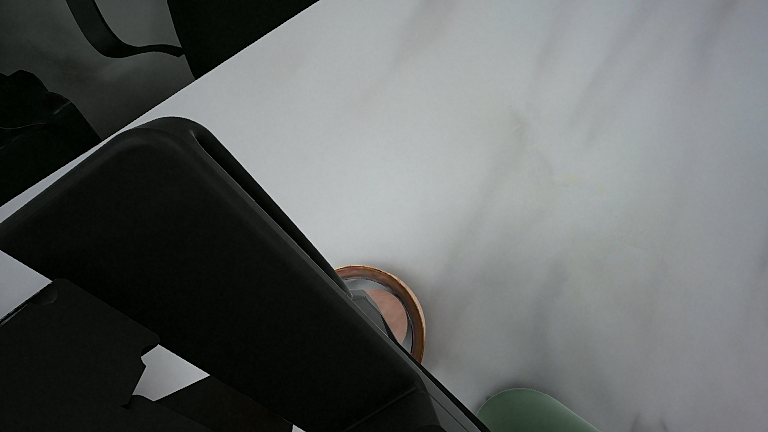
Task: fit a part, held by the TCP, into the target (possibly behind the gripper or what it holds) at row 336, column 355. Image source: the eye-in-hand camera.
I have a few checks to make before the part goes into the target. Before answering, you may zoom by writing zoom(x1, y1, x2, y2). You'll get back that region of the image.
zoom(240, 152, 520, 432)
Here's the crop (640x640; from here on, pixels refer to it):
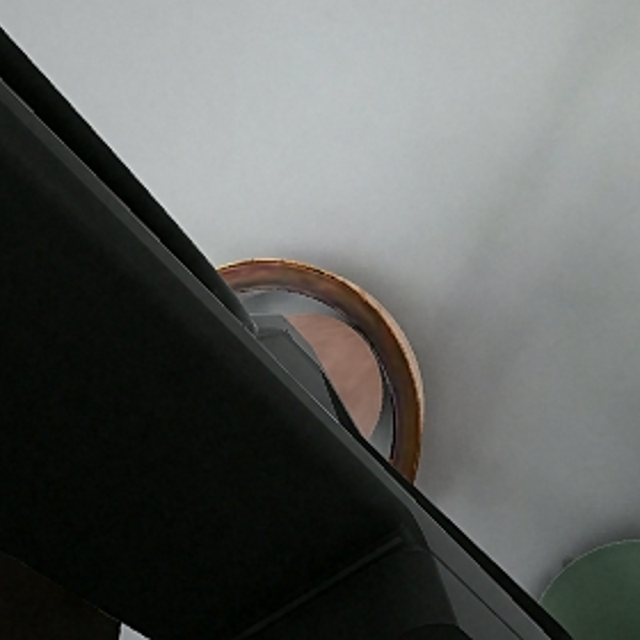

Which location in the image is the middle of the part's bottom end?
[309, 388]

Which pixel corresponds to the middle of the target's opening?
[265, 421]

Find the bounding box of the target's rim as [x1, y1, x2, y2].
[140, 290, 394, 561]

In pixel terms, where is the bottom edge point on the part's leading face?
[309, 467]

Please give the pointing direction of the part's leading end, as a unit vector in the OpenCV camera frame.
[0.22, 0.18, 0.96]

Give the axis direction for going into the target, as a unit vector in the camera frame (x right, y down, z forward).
[0.11, 0.20, 0.97]

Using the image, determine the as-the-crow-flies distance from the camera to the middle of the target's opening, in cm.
23.0 cm

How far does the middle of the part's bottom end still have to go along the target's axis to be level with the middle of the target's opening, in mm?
Hard to tell from nearly end-on: probably 0 to 23 mm. A side view would settle it.

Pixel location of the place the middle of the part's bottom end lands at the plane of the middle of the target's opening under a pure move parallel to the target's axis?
[312, 386]

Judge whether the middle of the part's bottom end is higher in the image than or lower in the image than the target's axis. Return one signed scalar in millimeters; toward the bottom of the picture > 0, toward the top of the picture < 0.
-10

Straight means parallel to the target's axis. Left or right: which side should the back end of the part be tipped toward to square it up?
Right
